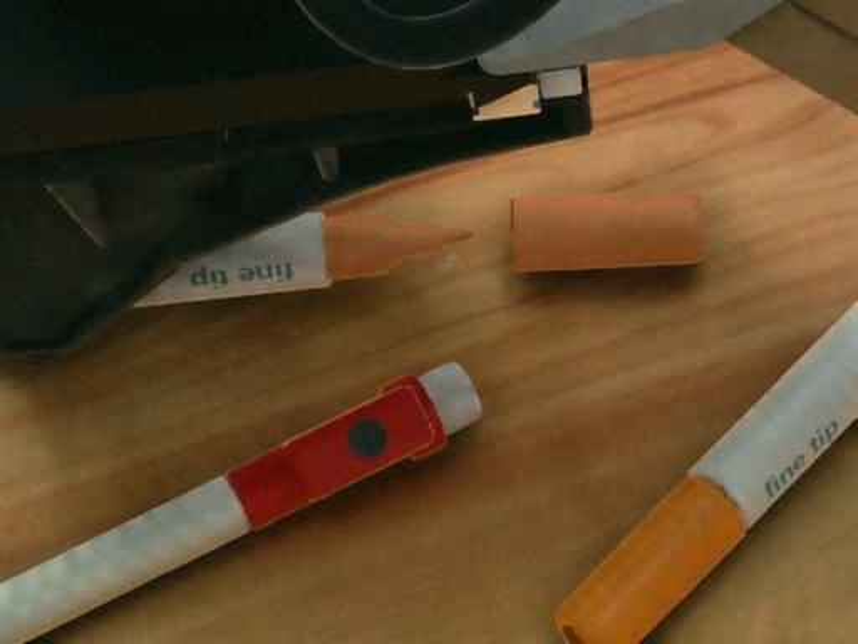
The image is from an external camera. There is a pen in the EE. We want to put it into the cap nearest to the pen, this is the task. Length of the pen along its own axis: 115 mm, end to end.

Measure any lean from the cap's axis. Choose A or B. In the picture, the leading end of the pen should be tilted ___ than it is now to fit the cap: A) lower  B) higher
A
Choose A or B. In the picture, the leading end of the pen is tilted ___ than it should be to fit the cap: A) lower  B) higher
B
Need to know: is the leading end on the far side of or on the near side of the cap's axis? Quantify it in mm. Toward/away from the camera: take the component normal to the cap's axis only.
Hard to tell from this view: probably between 22.0 mm to the near side and 0.0 mm. I'd look again from closer, or from another side.
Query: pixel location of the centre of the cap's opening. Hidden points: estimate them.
(513, 233)
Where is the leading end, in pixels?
(472, 233)
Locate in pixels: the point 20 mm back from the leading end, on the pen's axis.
(350, 246)
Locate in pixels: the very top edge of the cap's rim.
(511, 200)
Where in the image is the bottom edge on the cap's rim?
(514, 267)
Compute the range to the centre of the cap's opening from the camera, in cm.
47.6 cm
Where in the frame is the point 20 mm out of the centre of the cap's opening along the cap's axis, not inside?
(391, 238)
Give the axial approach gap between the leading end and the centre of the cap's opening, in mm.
6.5
